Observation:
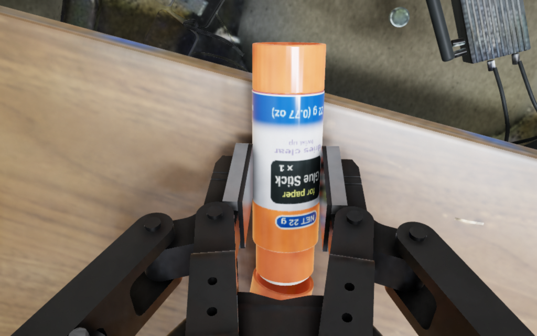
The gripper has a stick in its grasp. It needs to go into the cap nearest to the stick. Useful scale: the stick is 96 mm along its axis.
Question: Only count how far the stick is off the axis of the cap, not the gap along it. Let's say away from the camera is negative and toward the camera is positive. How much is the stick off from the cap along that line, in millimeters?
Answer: +3.8 mm

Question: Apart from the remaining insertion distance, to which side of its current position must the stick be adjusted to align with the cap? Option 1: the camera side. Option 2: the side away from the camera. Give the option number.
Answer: 2

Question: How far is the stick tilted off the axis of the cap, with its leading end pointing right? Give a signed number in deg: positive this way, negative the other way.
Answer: 9

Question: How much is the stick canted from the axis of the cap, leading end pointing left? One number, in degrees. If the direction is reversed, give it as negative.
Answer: -9

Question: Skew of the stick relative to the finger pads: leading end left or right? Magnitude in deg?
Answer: 0°

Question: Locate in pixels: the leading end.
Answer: (284, 272)

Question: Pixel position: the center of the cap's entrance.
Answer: (283, 277)

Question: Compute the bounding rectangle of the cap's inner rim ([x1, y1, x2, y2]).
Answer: [255, 262, 311, 294]

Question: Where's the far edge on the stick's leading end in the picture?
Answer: (287, 259)

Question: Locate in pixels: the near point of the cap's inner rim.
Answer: (280, 293)

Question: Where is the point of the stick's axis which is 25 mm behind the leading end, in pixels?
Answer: (285, 219)

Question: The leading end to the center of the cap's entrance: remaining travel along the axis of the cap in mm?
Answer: 4.9 mm

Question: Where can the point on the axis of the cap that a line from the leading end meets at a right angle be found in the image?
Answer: (285, 268)

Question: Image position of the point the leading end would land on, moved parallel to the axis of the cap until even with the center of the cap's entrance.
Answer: (282, 282)
